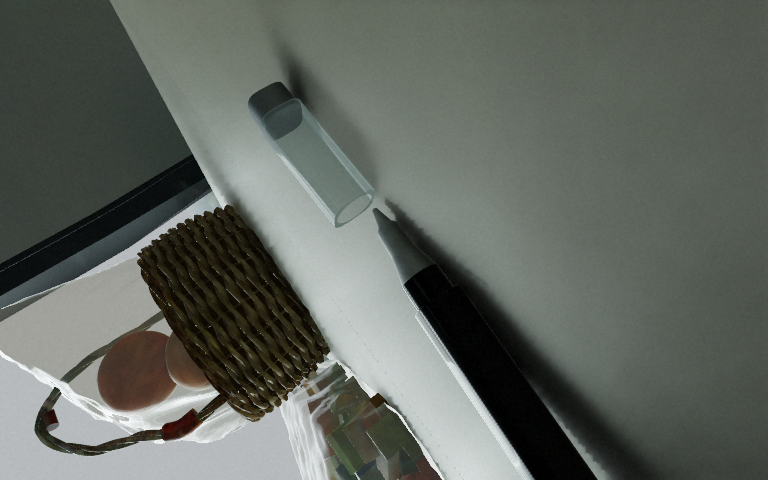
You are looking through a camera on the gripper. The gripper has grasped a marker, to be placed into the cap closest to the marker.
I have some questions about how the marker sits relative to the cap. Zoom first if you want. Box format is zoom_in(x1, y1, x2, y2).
zoom_in(310, 180, 480, 350)
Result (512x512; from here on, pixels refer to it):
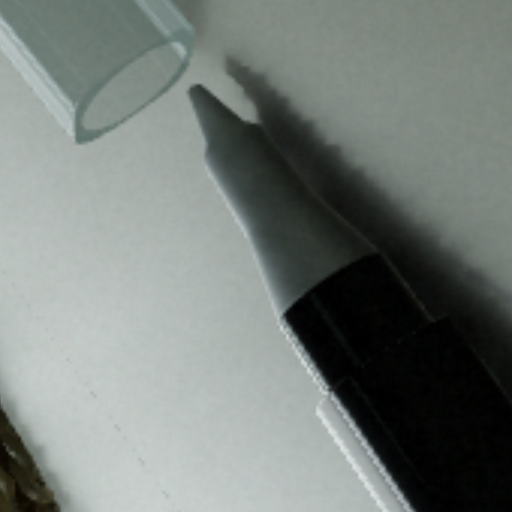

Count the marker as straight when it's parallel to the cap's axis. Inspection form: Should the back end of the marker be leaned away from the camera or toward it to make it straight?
The back end should be leaned 2° away from the camera.

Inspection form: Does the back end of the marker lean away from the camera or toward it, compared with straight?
The back end leans 2° toward the camera.

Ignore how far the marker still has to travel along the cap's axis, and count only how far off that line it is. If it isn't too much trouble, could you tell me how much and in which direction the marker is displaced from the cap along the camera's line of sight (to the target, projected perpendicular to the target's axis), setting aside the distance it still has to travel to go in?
2.0 mm away from the camera

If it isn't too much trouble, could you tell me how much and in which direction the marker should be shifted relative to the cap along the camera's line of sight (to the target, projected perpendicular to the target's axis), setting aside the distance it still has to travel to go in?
2.0 mm toward the camera

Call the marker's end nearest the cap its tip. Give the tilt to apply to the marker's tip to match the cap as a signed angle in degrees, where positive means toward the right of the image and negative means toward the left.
-5°

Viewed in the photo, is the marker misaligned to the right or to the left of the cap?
Right

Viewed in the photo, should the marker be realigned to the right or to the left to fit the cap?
Left

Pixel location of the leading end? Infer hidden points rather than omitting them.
[191, 85]

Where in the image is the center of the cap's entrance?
[134, 87]

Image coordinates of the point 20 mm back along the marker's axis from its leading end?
[351, 319]

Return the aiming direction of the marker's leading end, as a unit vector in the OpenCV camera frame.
[-0.54, -0.80, 0.27]

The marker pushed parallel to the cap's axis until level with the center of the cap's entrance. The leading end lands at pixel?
[175, 65]
